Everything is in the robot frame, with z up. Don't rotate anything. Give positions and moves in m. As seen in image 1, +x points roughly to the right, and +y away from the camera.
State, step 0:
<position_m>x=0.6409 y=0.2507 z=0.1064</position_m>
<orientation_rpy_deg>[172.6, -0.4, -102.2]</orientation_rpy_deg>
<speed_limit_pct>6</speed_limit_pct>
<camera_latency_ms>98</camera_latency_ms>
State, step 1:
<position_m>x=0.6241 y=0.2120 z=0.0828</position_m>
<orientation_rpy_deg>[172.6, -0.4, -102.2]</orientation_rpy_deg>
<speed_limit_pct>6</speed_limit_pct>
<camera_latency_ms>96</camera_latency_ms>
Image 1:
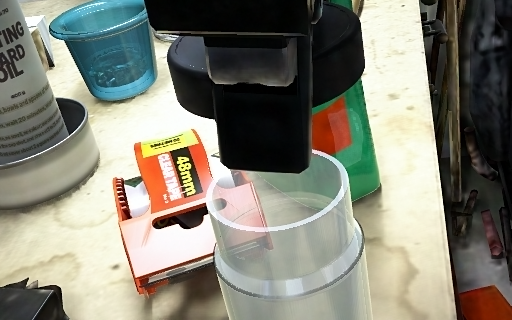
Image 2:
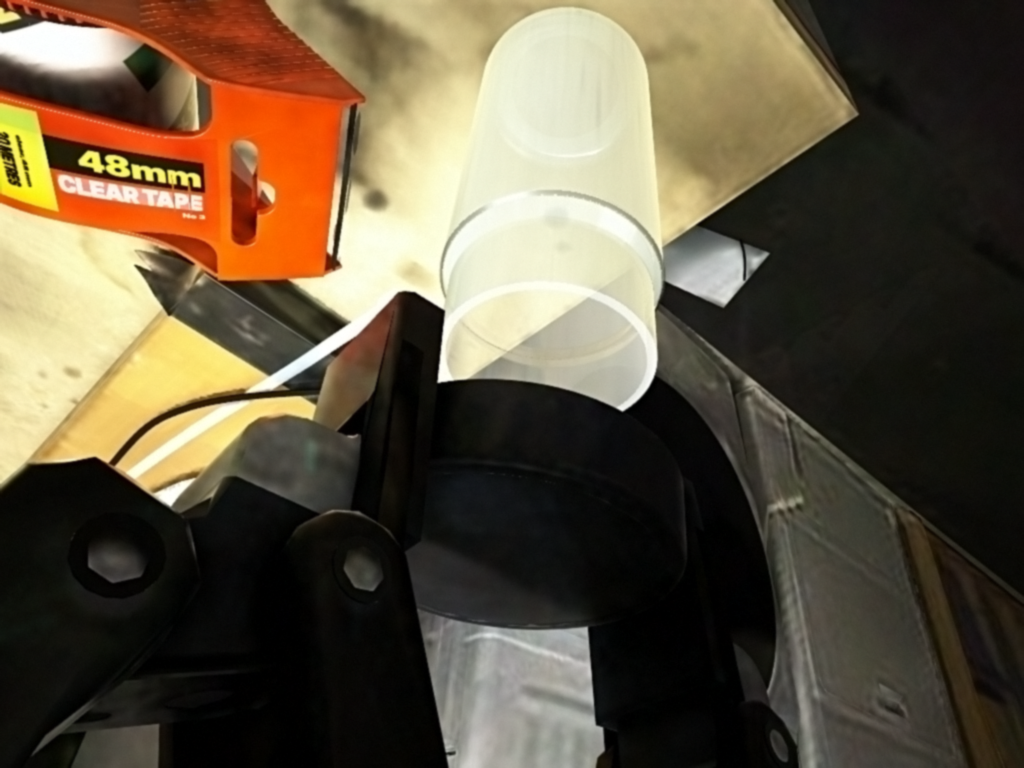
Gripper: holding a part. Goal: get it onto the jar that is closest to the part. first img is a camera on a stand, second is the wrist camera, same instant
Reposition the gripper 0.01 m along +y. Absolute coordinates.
x=0.6241 y=0.2220 z=0.0828
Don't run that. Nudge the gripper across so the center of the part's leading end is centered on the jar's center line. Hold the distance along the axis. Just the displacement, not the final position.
x=-0.0035 y=-0.0066 z=0.0000
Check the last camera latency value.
96 ms
